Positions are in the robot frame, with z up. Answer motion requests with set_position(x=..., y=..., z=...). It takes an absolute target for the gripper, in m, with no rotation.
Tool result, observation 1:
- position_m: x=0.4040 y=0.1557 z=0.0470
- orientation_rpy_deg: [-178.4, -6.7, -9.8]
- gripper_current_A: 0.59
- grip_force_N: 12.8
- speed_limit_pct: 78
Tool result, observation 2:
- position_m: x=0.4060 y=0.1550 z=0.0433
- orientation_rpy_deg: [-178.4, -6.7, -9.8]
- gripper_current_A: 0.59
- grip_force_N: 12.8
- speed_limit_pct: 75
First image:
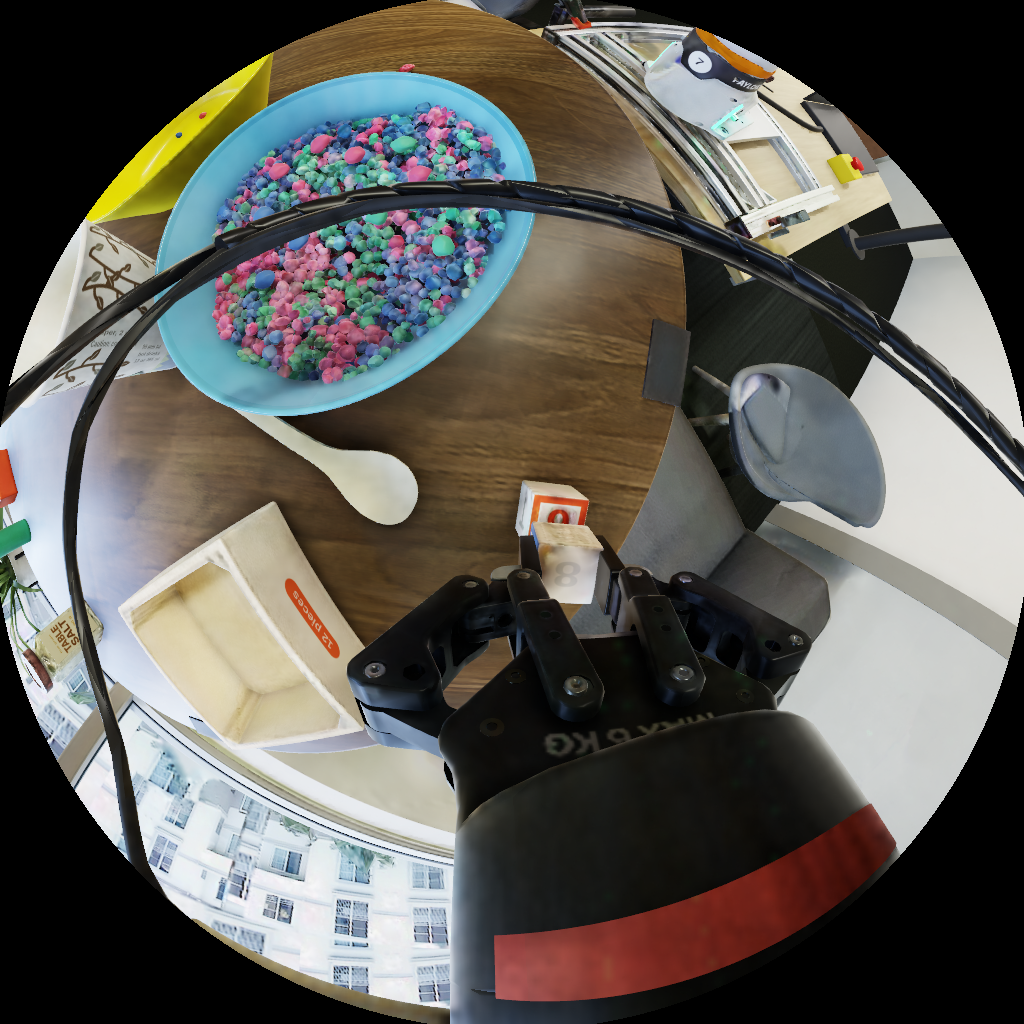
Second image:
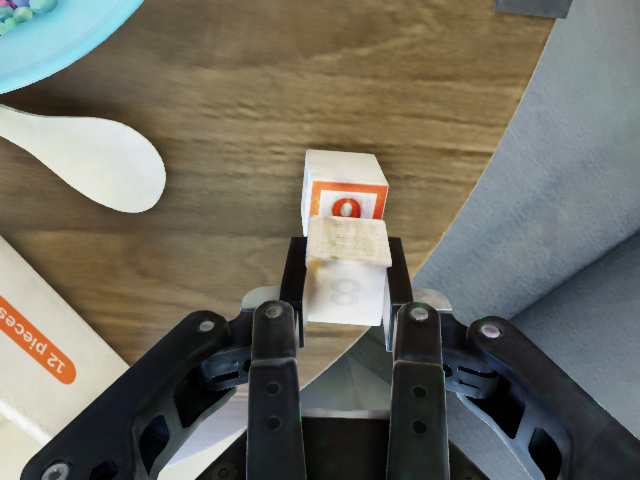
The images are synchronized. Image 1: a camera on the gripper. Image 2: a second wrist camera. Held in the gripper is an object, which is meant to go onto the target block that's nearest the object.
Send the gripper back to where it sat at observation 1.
set_position(x=0.4040, y=0.1557, z=0.0470)
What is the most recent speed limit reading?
75%
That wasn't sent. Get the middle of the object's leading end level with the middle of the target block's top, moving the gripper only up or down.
set_position(x=0.4060, y=0.1550, z=0.0400)
